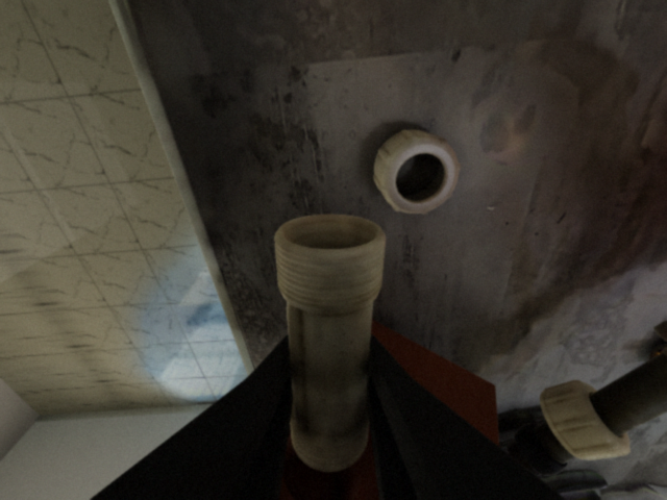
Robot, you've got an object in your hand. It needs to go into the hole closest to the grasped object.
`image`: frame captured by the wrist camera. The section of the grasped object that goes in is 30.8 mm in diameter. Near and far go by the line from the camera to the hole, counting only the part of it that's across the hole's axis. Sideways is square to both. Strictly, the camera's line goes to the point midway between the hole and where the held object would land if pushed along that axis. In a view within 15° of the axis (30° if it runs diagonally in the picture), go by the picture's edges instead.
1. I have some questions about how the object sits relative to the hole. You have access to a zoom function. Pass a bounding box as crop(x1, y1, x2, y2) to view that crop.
crop(130, 110, 520, 500)
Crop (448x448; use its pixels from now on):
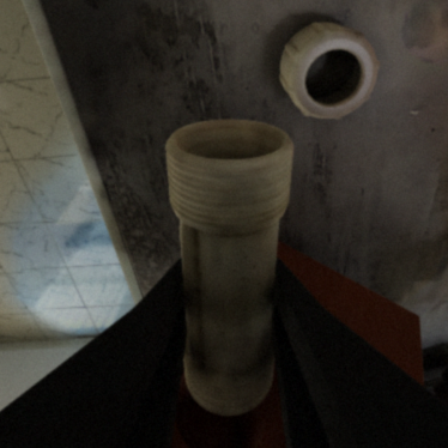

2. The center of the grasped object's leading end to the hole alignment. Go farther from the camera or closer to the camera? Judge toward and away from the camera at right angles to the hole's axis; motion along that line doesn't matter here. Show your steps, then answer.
Leading end at [229, 369], hole at [221, 402]
Gap along the axis ≈ 12.6 mm
Pushed straight in, it lands at [220, 387]
Its miss has a component of 12.5 px farther from the camera
Scale that way ≈ 2.9 px/mm
Offset = 12.5 / 2.9 = 4.3 mm
So: closer

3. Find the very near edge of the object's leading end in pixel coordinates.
[208, 413]

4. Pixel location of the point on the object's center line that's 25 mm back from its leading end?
[229, 318]

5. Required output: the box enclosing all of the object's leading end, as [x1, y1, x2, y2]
[185, 330, 272, 418]

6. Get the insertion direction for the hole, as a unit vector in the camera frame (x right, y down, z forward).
[-0.26, 0.84, 0.47]

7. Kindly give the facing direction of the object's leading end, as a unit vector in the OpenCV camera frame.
[-0.01, 0.91, 0.41]

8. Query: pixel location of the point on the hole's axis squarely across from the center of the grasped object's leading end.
[230, 384]
